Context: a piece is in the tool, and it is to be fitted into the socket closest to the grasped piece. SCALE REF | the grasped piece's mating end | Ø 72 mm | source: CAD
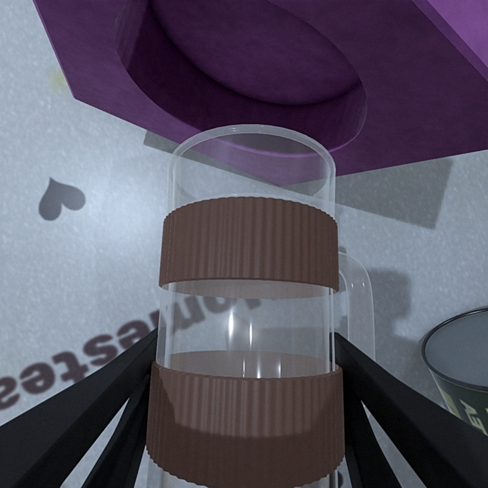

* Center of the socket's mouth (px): (240, 105)
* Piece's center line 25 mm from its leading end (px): (249, 232)
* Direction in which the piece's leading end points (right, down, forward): [0.03, -0.96, 0.27]
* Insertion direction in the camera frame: [0.28, -0.96, 0.02]
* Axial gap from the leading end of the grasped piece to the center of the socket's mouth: 13.9 mm
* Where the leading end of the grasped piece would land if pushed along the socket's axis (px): (259, 150)
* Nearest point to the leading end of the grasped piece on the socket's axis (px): (229, 145)

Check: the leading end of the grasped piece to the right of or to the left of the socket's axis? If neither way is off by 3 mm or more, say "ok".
Right

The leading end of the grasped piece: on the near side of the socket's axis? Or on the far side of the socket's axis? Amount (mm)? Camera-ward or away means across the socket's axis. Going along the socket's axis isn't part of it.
32.2 mm to the far side

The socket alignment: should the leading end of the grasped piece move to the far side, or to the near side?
Near side

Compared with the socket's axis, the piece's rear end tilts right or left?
Right

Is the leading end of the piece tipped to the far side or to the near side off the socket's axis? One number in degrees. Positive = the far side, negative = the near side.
16.4
